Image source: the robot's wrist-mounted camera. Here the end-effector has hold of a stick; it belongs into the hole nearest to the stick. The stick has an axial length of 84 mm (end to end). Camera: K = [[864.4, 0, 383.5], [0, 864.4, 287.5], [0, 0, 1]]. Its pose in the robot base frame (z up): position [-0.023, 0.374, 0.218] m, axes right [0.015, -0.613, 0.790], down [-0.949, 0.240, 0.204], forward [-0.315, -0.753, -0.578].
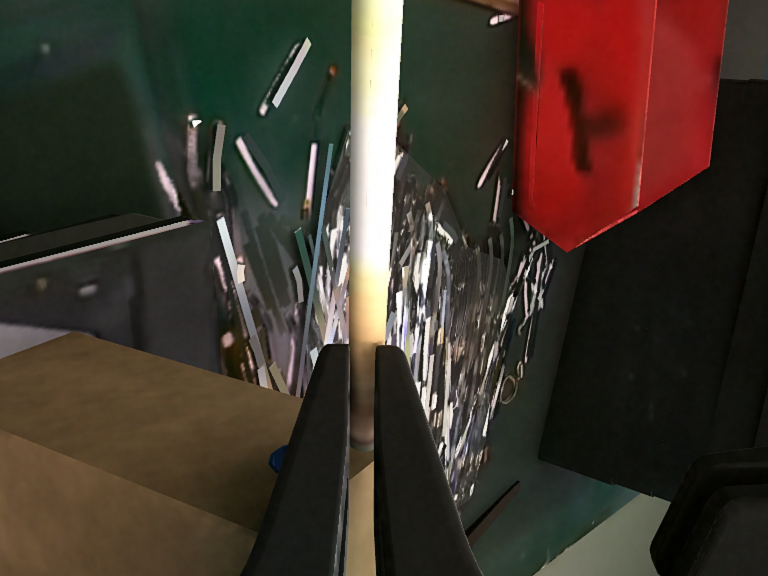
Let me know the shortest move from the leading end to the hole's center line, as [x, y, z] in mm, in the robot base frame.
[0.0, 4.7, -7.0]

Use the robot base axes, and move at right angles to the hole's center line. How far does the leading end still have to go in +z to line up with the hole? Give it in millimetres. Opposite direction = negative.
-7

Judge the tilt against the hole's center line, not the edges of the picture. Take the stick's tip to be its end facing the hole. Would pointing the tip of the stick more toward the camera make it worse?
No

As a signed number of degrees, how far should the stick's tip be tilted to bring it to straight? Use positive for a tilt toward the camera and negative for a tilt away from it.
+25.3°

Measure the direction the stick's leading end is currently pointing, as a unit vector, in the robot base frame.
[-0.90, -0.32, -0.28]

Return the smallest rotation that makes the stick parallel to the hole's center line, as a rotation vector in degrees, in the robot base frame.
[0, 16, -19]

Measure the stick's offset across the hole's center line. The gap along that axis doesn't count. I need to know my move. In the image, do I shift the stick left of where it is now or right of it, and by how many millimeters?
Left of it, 8 mm

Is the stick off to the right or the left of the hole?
It's off to the right.

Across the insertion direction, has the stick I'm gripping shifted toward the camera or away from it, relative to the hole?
It has shifted toward the camera.

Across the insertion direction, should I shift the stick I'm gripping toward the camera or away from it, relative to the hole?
I should shift it away from the camera.
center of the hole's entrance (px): (306, 459)
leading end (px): (363, 438)
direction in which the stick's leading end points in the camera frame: [-0.03, 0.72, 0.69]
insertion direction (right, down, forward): [-0.01, 0.95, 0.31]
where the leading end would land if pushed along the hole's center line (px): (363, 462)
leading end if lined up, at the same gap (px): (306, 435)
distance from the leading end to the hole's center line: 8 mm
